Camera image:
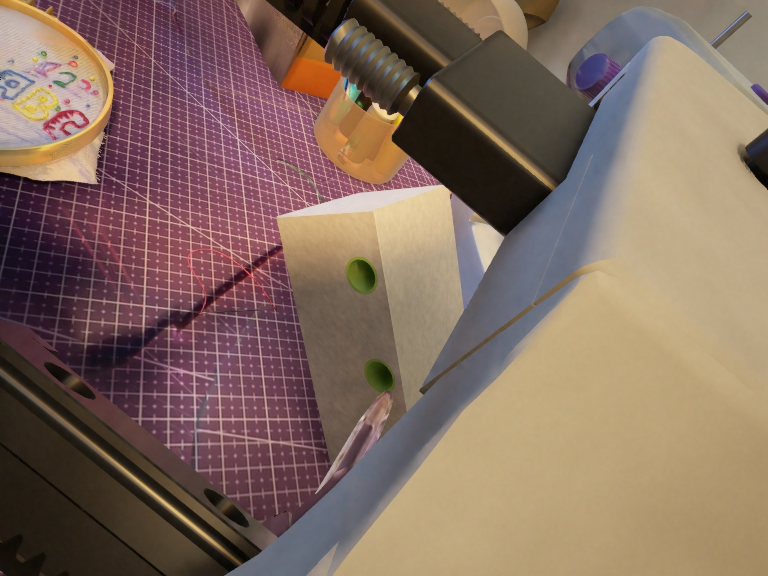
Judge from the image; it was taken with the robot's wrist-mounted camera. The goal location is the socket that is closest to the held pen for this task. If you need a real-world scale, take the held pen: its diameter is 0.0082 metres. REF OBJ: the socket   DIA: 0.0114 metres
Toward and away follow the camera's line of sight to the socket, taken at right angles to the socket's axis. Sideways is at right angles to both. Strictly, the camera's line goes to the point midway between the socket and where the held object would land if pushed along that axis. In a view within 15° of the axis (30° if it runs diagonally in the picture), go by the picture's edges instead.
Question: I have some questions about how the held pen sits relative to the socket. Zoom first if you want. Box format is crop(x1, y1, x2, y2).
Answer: crop(300, 340, 460, 500)
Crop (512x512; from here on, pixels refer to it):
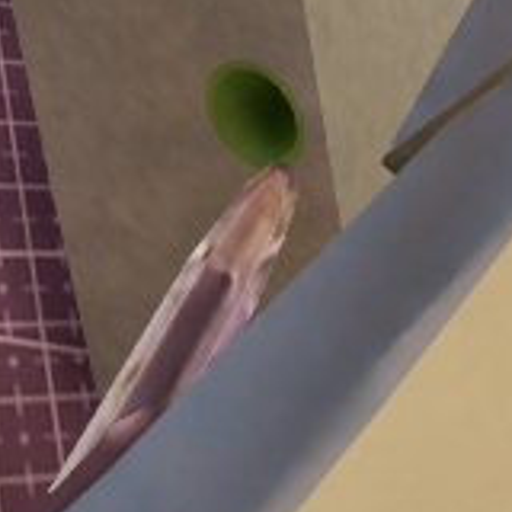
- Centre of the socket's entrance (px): (254, 115)
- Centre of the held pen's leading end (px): (286, 168)
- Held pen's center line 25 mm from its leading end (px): (192, 334)
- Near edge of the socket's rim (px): (282, 92)
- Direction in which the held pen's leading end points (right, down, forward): [0.37, -0.48, 0.79]
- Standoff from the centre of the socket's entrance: 3.2 mm
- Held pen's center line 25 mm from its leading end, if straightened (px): (144, 288)
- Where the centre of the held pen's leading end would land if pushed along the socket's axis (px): (302, 154)
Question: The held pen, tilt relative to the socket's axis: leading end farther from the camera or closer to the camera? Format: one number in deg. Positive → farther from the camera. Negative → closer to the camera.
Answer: 2
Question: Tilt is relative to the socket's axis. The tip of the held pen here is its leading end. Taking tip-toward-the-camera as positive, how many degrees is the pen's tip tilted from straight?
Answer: -2 degrees
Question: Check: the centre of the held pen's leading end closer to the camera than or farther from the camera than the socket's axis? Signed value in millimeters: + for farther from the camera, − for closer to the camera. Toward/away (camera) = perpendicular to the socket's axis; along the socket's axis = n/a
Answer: -2.2
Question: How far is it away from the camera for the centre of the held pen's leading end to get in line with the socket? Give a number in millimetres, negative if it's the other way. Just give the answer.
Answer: 2.2
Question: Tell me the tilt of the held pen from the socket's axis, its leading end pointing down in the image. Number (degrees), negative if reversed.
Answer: -15
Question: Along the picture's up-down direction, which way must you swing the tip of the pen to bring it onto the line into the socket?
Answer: Downward
